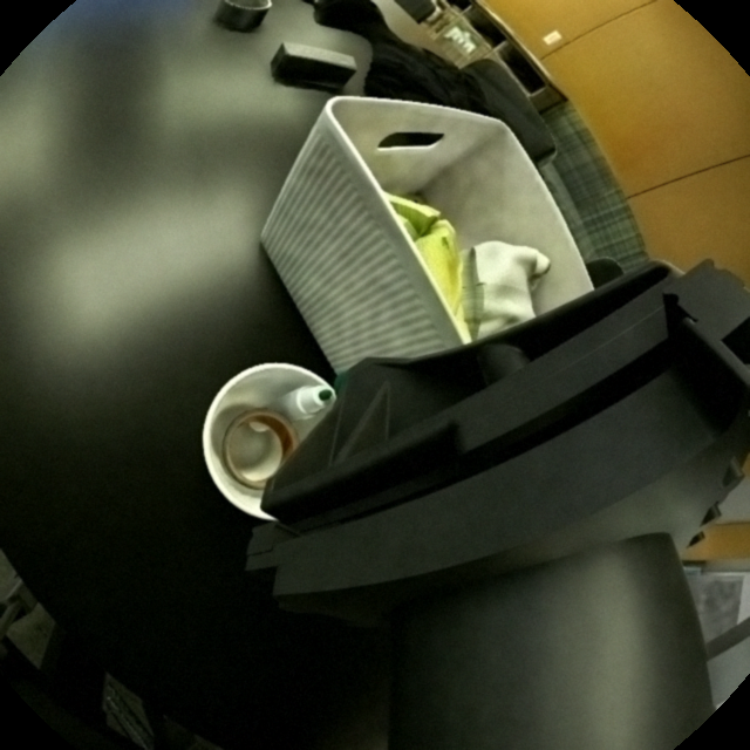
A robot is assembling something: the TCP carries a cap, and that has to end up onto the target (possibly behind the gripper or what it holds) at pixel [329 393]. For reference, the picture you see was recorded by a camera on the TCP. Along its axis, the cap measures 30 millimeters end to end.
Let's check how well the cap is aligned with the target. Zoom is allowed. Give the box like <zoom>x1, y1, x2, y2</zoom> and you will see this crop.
<zoom>290, 310, 410, 430</zoom>
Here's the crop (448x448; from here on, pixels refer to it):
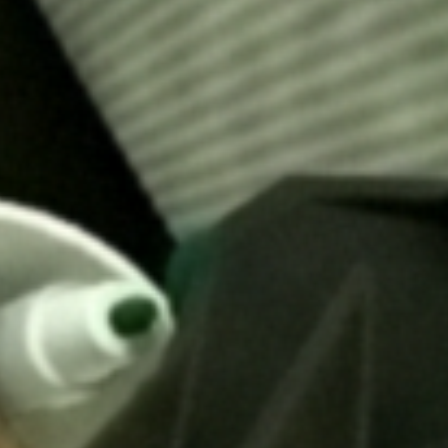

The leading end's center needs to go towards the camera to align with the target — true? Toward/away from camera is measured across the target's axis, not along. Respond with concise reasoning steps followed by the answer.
Leading end at [215, 294], target at [148, 310]
Gap along the axis ≈ 10.6 mm
Pushed straight on, it lands at [176, 302]
Its miss has a component of 28.3 px away from the camera
Scale that way ≈ 6.5 px/mm
Offset = 28.3 / 6.5 = 4.4 mm
Final answer: Yes

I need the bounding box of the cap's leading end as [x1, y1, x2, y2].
[162, 228, 265, 360]

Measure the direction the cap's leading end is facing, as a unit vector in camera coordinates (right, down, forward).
[-0.69, 0.18, 0.70]

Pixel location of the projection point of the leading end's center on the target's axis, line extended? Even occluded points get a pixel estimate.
[187, 302]
